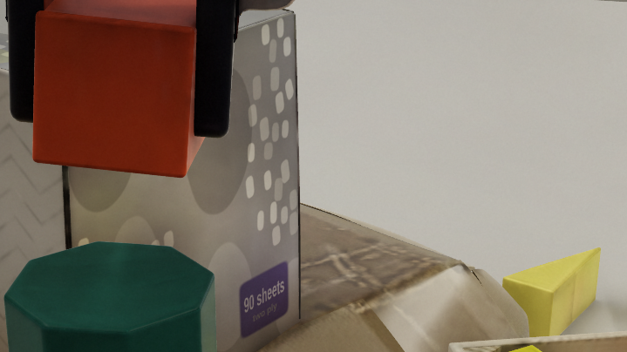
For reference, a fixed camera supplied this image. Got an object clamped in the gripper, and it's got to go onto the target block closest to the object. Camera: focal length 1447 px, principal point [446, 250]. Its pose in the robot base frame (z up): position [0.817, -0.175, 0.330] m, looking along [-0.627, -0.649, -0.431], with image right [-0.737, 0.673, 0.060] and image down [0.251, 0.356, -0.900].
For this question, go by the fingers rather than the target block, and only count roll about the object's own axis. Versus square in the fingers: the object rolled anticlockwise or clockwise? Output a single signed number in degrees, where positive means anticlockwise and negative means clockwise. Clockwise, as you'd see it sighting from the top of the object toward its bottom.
-4
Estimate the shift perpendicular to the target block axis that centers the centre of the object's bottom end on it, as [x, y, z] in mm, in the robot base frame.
[8.8, 8.6, 0.0]
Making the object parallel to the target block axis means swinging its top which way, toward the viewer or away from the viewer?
toward
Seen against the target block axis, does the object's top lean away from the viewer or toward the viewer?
away
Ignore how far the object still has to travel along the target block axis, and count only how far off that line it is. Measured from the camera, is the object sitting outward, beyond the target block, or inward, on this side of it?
Outward
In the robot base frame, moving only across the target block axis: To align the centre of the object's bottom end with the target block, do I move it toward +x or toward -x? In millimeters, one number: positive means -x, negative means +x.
-9
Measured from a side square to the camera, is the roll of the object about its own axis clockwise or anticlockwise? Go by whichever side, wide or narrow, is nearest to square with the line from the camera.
clockwise
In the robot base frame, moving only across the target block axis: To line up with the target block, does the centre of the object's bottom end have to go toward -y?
no
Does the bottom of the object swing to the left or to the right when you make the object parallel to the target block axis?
right
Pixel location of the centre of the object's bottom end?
[123, 150]
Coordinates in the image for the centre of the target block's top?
[111, 282]
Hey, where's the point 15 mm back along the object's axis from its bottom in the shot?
[126, 75]
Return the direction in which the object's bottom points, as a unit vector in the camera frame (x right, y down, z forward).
[-0.12, 0.94, 0.33]
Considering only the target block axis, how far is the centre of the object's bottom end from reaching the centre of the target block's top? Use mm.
23 mm
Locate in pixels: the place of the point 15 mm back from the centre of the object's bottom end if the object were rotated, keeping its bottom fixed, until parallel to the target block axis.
[120, 77]
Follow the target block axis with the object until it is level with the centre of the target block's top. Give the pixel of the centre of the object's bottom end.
[127, 254]
